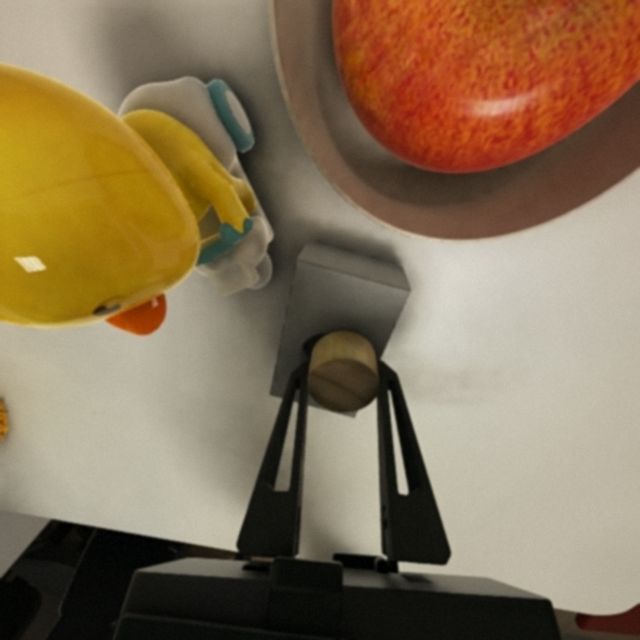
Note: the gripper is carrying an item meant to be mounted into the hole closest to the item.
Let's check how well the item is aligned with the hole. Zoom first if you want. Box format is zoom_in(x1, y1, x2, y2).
zoom_in(270, 260, 440, 430)
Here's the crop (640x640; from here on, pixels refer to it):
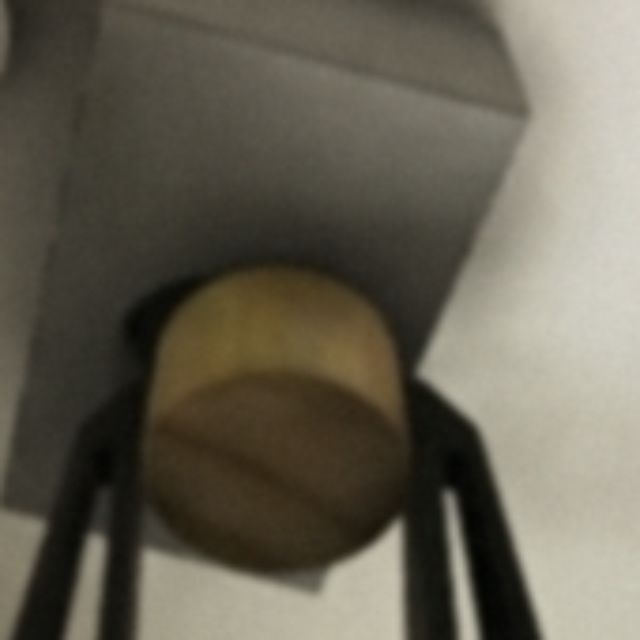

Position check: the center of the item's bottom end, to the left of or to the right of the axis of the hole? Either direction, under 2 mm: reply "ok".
right

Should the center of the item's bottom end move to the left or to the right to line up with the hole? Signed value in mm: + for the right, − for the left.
-6.4

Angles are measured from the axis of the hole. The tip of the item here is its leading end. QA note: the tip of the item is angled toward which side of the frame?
Left

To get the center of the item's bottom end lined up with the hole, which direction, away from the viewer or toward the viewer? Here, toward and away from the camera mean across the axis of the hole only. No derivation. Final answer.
away
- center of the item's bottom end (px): (275, 367)
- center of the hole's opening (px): (227, 377)
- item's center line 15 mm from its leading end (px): (275, 442)
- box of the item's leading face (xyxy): [158, 267, 394, 456]
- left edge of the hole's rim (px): (106, 361)
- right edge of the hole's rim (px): (349, 395)
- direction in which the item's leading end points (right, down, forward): [0.07, -0.50, 0.87]
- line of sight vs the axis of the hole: 38°
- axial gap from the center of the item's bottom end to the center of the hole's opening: 4.9 mm
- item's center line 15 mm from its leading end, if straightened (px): (268, 441)
